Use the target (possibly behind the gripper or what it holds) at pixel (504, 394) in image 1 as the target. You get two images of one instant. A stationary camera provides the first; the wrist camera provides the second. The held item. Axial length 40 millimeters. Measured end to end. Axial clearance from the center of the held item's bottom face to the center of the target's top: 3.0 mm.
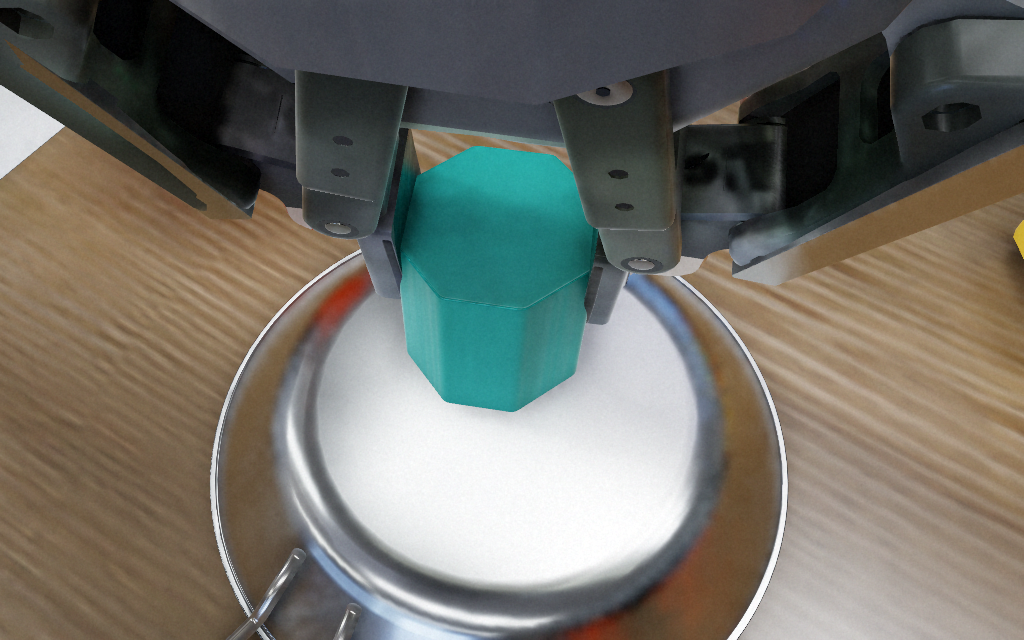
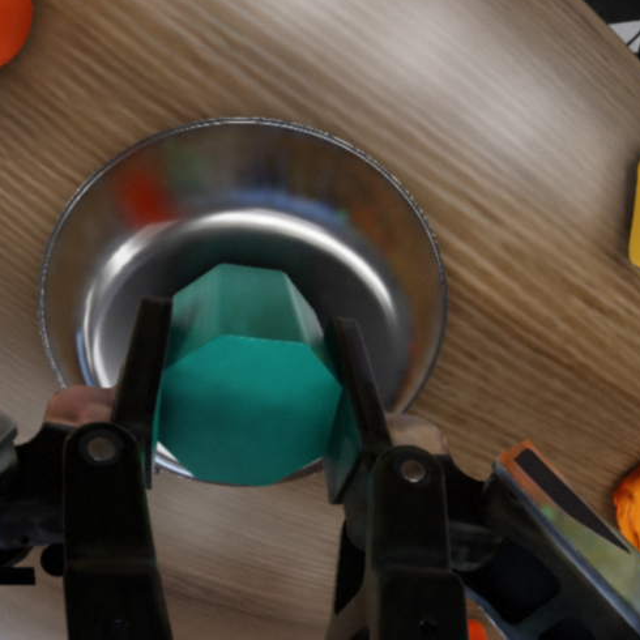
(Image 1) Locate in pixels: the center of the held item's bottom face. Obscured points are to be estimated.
[495, 334]
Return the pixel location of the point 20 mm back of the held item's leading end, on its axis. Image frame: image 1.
[498, 284]
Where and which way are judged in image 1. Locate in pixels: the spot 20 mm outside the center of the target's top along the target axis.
[506, 348]
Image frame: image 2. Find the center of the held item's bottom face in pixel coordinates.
[241, 330]
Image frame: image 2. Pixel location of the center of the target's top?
[247, 368]
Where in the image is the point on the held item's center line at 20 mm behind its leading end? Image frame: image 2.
[244, 368]
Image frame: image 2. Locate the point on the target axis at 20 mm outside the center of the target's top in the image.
[250, 407]
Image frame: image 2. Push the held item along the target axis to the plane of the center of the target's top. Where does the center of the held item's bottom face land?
[241, 325]
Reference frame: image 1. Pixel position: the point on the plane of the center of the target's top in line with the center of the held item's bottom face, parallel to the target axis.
[495, 341]
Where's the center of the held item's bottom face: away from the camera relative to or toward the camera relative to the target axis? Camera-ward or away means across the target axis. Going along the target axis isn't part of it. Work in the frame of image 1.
Away
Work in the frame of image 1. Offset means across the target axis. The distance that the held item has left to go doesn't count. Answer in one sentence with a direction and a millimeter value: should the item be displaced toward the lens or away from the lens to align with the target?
It should be displaced 13.4 mm toward the lens.
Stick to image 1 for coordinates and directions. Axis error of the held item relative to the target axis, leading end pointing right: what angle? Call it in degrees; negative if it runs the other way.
-1
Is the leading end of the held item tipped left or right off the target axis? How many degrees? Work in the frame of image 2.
Left, 1°
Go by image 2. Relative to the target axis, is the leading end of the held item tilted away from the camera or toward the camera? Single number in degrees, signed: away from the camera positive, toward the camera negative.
0
